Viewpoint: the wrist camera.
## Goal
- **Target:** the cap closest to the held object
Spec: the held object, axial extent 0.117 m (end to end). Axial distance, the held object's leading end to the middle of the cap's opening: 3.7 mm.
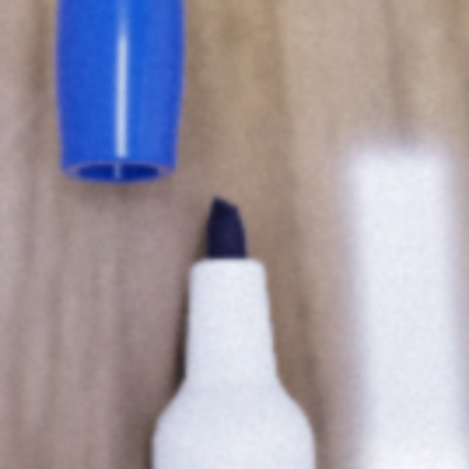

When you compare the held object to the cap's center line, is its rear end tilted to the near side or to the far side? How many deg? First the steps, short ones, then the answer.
If it were straight, the held object would be seen about 80° from end-on
It's seen about 79° from end-on
Its rear end leans 80 - 79 = 1° to the near side, so its leading end points to the far side
Final answer: Near side, 1°
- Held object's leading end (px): (220, 193)
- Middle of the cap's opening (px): (118, 172)
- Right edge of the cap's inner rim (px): (159, 172)
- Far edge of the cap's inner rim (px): (119, 180)
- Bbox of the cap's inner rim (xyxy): [77, 163, 158, 180]
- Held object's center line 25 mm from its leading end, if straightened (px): (226, 414)
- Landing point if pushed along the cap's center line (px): (219, 163)
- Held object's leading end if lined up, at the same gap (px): (117, 201)
